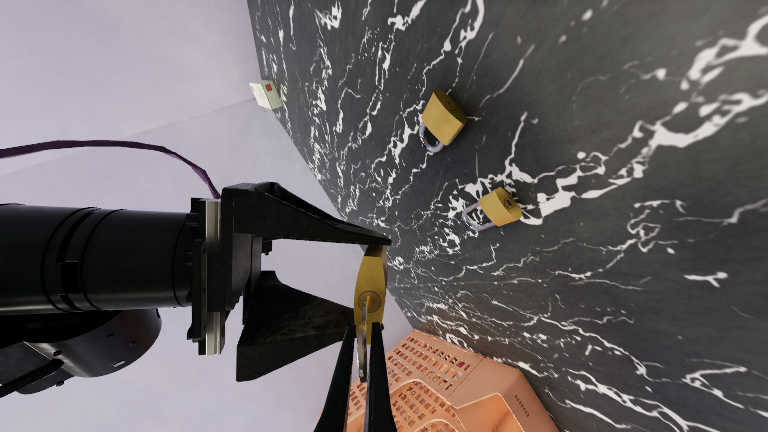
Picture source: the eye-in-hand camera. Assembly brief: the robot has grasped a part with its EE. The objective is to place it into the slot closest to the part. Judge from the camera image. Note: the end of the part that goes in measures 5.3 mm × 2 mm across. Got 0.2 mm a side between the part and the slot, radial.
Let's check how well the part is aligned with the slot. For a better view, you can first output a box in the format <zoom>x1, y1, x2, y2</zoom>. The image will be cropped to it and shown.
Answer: <zoom>310, 260, 410, 360</zoom>
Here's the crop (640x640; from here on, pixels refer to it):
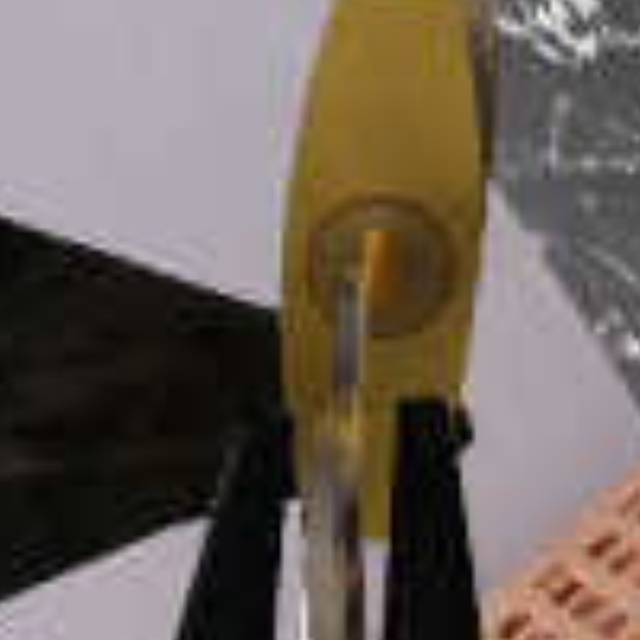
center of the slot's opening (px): (379, 269)
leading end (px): (354, 280)
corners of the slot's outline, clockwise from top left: (366, 230), (396, 232), (392, 307), (362, 305)
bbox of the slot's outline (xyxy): [362, 230, 396, 307]
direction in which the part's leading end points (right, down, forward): [-0.04, -0.24, 0.97]
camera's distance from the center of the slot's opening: 13.9 cm
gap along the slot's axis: 3.0 mm
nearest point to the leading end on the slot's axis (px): (375, 286)
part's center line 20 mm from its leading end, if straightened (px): (318, 423)
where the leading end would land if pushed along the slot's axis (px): (358, 262)
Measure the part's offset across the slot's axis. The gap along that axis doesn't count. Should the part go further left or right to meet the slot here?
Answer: right
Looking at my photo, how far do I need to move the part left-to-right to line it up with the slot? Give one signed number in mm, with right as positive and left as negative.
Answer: +1.7 mm
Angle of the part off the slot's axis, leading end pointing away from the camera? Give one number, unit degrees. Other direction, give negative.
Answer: -4.9
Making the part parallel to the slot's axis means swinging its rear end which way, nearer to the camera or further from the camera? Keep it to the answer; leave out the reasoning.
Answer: nearer
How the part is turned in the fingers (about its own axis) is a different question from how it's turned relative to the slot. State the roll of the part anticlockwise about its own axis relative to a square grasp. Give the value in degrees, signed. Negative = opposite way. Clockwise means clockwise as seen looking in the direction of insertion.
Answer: 10.8
